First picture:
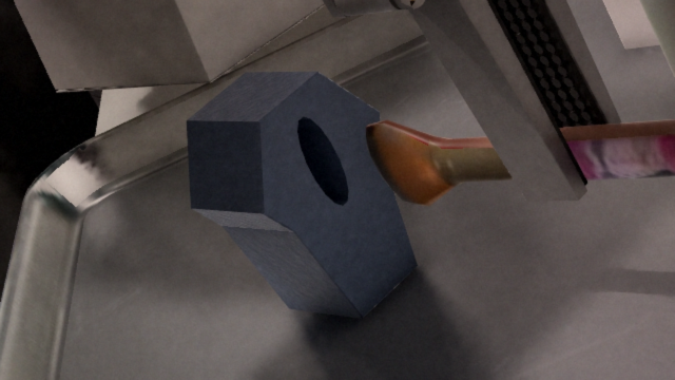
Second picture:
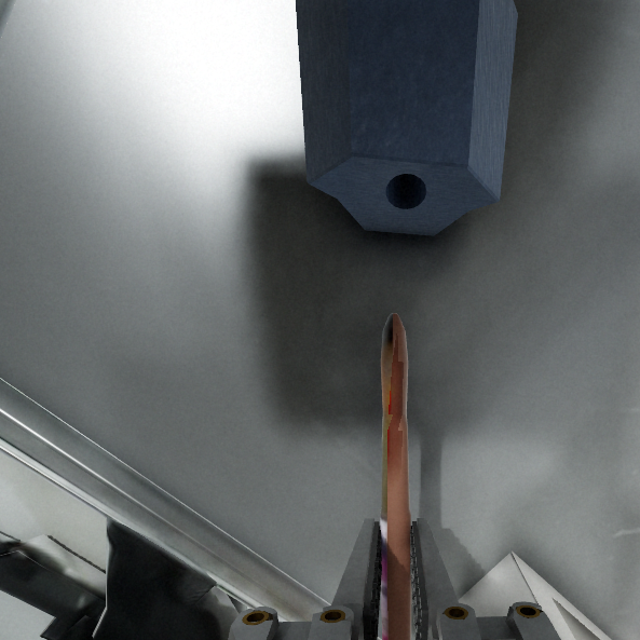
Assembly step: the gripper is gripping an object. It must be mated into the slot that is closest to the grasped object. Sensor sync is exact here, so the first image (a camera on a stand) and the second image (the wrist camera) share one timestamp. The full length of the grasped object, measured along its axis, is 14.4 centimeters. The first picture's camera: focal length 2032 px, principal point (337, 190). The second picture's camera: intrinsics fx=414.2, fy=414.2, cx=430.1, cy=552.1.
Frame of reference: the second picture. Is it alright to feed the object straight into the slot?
No. Tilt the object's back end 3.6 deg away from the camera, pivoting on its leading end. Move the object 3.5 mm right and 2.3 mm away from the camera. Then slide it straight in.
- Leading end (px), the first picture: (379, 164)
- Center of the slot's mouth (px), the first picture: (323, 161)
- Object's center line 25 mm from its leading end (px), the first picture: (429, 162)
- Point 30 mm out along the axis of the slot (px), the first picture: (380, 163)
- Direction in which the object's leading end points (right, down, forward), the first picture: [-0.61, 0.03, 0.79]
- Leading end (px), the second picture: (393, 316)
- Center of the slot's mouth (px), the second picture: (405, 193)
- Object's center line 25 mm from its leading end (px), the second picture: (394, 392)
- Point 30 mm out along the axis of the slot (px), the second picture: (404, 303)
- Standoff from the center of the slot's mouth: 34.1 mm
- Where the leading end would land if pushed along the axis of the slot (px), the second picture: (394, 190)
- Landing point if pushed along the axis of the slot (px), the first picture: (313, 162)
